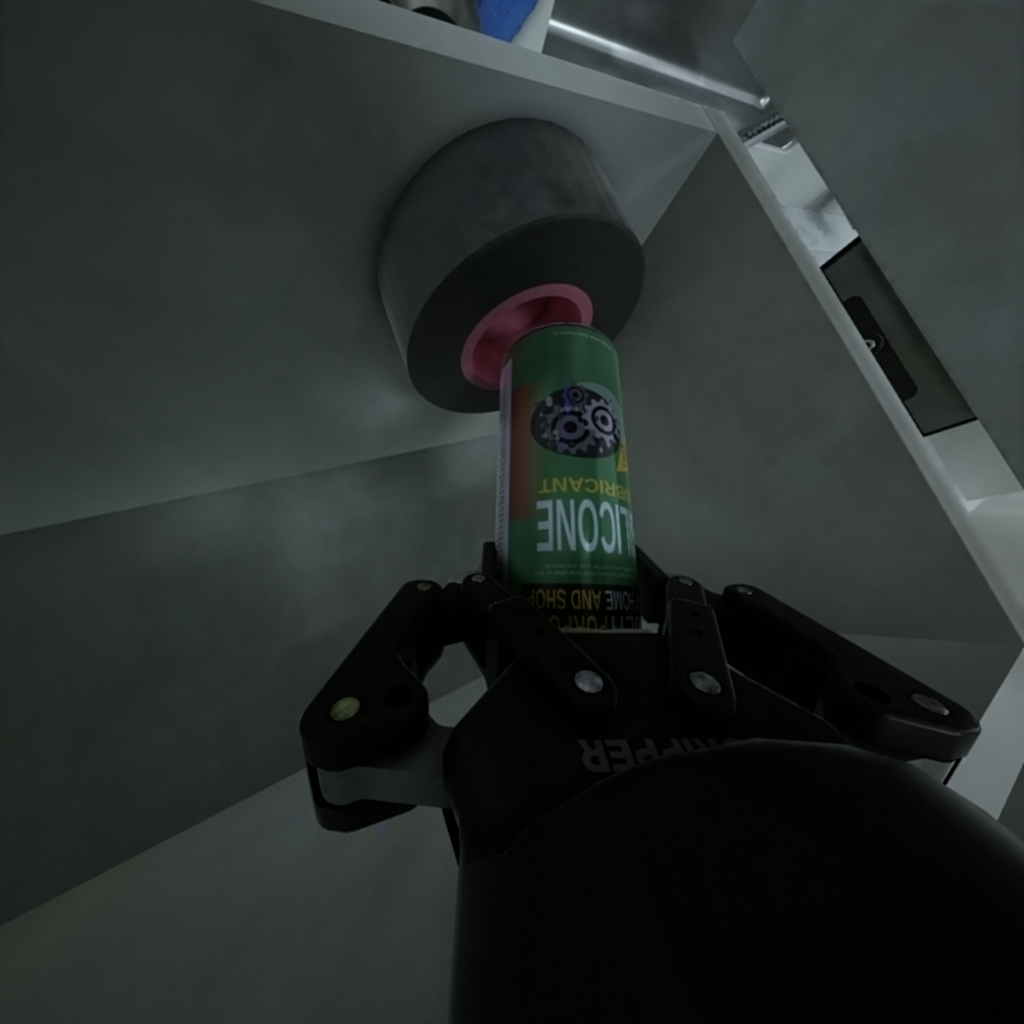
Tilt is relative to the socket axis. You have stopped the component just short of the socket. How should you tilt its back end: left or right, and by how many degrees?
Right, 17.9°
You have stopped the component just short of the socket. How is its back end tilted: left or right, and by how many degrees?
Left, 17.9°
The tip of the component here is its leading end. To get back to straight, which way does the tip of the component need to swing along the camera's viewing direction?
Toward the camera
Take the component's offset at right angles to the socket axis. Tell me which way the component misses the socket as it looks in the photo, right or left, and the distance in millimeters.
Right, 11.3 millimeters
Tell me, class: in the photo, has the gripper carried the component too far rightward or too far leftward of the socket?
It has carried it too far rightward.
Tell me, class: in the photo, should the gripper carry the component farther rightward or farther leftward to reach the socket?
It should carry it farther leftward.
